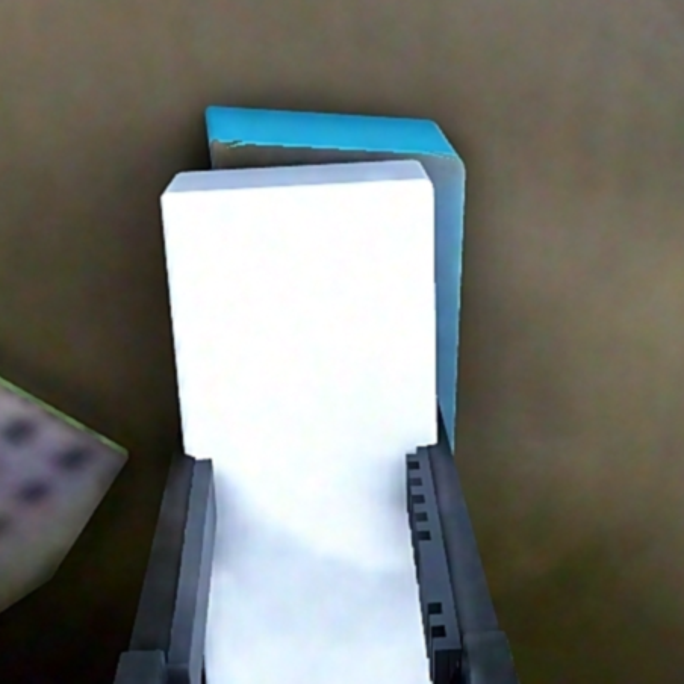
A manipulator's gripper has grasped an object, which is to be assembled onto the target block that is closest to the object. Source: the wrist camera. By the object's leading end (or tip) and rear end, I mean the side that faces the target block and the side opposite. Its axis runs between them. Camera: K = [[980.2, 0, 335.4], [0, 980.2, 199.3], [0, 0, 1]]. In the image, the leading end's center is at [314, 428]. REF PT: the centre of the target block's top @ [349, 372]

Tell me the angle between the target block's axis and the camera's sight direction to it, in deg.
39
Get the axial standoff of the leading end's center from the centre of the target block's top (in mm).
17
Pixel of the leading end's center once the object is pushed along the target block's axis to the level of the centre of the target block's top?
[301, 376]
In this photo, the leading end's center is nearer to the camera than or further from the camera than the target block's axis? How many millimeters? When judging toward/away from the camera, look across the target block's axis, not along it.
3 mm nearer
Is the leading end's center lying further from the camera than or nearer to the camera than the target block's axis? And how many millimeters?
3 mm nearer
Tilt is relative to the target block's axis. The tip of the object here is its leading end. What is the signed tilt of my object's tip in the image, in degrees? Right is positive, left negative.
5°
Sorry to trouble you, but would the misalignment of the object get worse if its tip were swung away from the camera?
Yes
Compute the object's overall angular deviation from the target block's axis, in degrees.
17
